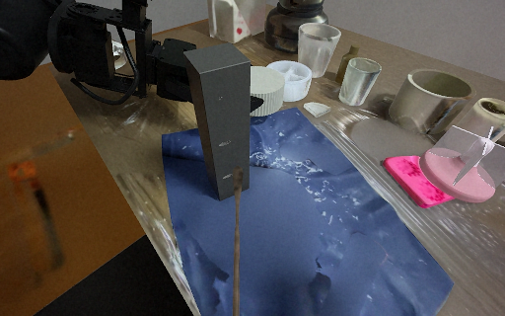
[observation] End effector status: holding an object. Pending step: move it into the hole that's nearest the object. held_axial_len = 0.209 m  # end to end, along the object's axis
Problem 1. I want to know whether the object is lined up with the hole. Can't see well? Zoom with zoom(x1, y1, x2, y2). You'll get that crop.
zoom(190, 110, 290, 210)
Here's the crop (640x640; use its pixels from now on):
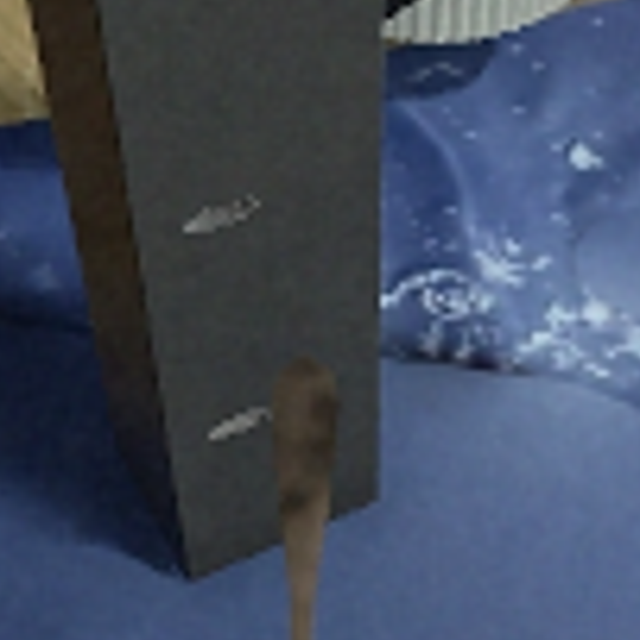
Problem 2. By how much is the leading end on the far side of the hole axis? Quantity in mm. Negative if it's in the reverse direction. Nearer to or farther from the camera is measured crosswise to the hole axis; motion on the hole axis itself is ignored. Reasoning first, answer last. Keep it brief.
Leading end at [305, 355], hole at [220, 215]
Gap along the axis ≈ 30.2 mm
Pushed straight in, it lands at [219, 226]
Its miss has a component of 8.2 px away from the camera
Scale that way ≈ 4.29 px/mm
Offset = 8.2 / 4.29 = 1.9 mm
Final answer: 1.9
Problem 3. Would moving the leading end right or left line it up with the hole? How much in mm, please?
1.0 mm right
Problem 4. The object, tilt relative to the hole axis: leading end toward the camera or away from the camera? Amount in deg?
10° away
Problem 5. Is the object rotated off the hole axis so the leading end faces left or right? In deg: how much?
25° right
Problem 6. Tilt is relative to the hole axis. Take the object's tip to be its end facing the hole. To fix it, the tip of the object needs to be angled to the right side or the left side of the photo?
It needs to be angled to the left side.
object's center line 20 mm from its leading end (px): [304, 465]
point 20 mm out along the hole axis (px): [276, 299]
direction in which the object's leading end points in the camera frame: [-0.03, -0.73, 0.68]
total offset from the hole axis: 2.2 mm
